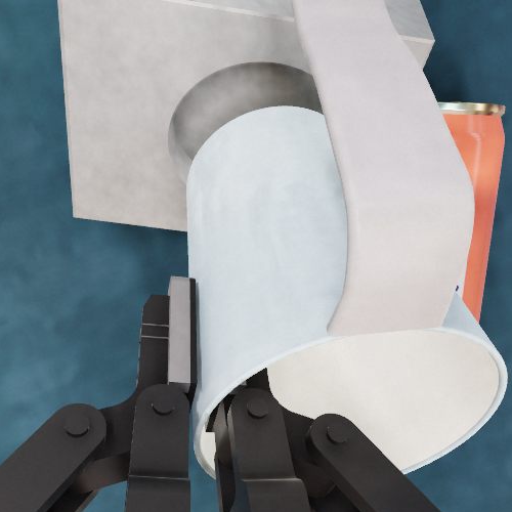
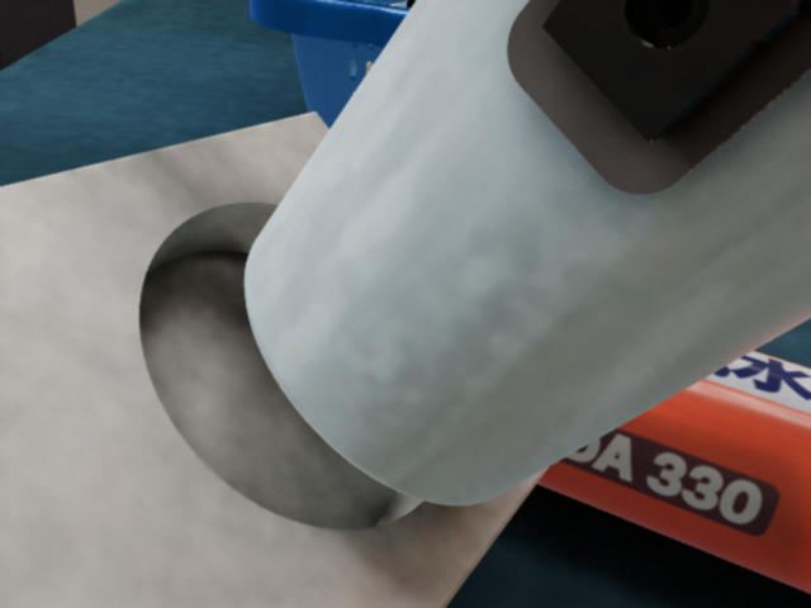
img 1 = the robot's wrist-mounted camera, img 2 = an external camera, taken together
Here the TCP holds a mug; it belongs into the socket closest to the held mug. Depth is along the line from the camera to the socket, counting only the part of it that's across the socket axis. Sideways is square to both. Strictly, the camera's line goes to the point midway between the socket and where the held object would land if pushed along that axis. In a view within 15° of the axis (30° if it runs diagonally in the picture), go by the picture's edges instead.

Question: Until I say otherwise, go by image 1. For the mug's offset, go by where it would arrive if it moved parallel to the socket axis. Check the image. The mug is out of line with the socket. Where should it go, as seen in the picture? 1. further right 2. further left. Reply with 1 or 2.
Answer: 2

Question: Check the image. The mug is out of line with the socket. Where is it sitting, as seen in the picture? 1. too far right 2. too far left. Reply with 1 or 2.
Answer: 1

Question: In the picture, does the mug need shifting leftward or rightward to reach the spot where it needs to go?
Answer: It needs shifting leftward.

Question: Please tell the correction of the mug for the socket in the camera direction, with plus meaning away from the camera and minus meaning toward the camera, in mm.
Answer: -9.5 mm

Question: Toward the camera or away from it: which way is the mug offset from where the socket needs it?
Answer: Away

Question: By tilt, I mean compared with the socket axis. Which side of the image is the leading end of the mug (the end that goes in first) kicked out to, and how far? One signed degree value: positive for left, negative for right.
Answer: 10.3°

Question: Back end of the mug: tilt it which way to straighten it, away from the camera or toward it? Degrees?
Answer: Away from the camera, 2.0°

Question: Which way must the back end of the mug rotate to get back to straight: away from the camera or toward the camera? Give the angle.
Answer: Away from the camera, 2.0°
